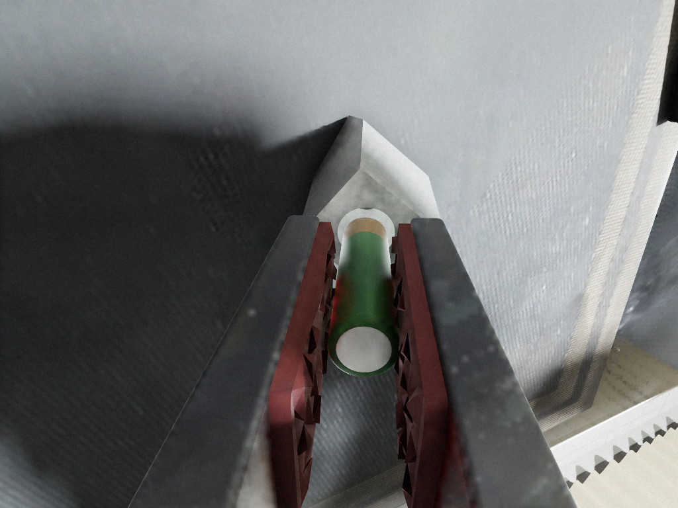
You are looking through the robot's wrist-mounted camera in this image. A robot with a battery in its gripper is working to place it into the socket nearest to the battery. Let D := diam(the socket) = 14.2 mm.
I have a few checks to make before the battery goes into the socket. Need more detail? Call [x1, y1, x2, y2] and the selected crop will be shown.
[280, 110, 530, 360]
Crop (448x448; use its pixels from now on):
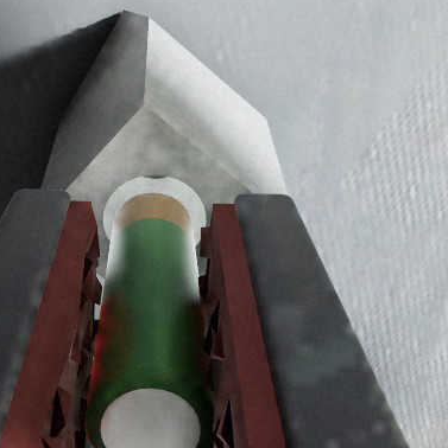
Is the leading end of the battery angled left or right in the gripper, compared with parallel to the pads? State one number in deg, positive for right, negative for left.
-0.6
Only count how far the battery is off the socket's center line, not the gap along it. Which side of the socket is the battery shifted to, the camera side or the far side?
The camera side, 2 mm.
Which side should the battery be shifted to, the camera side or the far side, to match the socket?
The far side, 2 mm.
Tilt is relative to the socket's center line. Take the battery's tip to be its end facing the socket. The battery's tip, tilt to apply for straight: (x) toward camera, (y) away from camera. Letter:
x
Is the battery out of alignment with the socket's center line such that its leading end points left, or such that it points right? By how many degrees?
0.3 degrees left
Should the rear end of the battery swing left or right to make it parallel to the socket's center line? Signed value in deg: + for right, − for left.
-0.3
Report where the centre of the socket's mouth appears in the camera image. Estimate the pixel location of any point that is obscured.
(154, 221)
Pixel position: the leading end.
(152, 224)
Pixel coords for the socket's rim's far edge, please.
(153, 263)
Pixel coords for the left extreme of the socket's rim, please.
(102, 219)
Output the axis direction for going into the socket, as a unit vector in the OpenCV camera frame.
[0.07, -0.55, 0.83]
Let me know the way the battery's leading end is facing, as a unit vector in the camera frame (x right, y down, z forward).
[0.06, -0.40, 0.91]
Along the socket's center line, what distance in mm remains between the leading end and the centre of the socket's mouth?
5 mm
